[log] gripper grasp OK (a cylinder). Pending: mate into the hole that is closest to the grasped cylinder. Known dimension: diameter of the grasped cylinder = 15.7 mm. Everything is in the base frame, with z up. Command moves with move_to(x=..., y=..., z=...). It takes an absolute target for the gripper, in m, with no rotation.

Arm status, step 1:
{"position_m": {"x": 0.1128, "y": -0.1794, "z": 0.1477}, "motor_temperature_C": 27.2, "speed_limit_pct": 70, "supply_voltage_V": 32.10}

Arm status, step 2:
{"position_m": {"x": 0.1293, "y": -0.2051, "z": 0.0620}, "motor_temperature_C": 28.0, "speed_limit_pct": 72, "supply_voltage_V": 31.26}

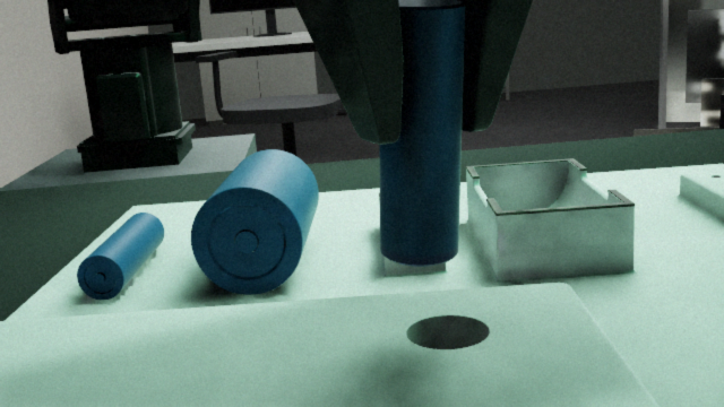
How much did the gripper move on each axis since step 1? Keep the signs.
{"x": 0.0165, "y": -0.0257, "z": -0.0857}

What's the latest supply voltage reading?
31.26 V

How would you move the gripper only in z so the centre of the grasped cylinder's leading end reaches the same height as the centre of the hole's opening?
move_to(x=0.1293, y=-0.2051, z=0.0449)
